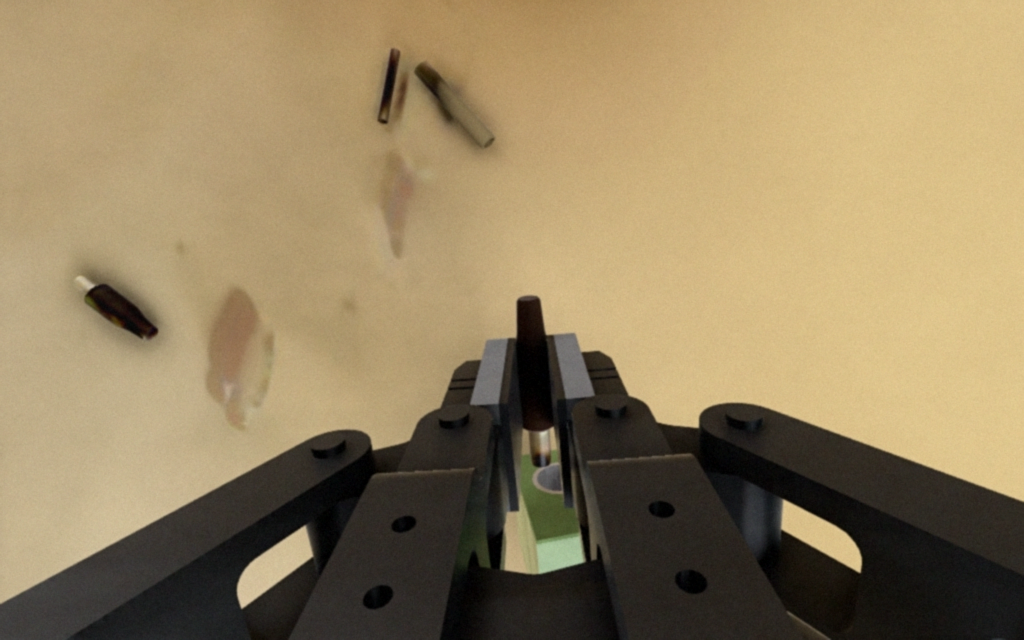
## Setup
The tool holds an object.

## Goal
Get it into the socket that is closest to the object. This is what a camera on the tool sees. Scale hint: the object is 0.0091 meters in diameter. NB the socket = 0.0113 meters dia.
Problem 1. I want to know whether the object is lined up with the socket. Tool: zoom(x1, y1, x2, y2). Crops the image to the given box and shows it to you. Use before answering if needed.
zoom(420, 330, 610, 520)
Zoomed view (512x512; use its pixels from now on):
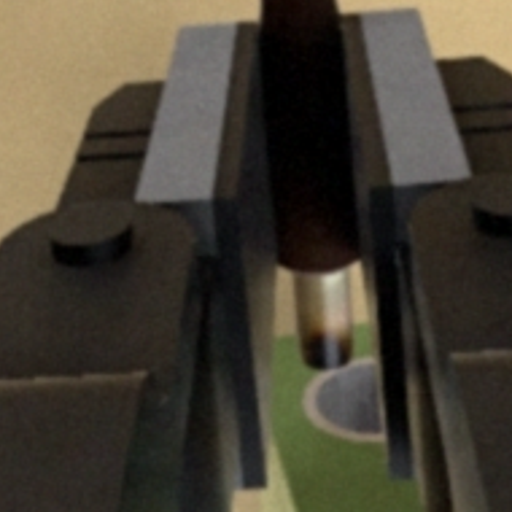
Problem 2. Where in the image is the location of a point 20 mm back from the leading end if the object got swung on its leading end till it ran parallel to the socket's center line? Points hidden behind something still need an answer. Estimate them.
(310, 162)
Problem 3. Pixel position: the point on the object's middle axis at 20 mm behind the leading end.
(311, 162)
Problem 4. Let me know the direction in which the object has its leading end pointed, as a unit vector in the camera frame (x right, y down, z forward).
[0.09, 0.95, 0.30]
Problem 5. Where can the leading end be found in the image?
(326, 355)
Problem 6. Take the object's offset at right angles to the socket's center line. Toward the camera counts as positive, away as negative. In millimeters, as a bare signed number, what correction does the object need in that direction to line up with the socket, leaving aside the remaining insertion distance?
-1.9
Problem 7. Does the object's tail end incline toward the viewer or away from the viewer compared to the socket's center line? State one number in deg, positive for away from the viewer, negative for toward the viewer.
0
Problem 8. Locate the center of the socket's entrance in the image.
(373, 397)
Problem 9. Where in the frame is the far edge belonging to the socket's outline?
(369, 363)
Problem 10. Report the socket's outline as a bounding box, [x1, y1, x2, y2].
[315, 364, 431, 433]
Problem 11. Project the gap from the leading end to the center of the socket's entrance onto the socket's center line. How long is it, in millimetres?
6.2 mm
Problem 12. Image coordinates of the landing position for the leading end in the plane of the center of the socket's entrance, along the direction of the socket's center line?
(331, 412)
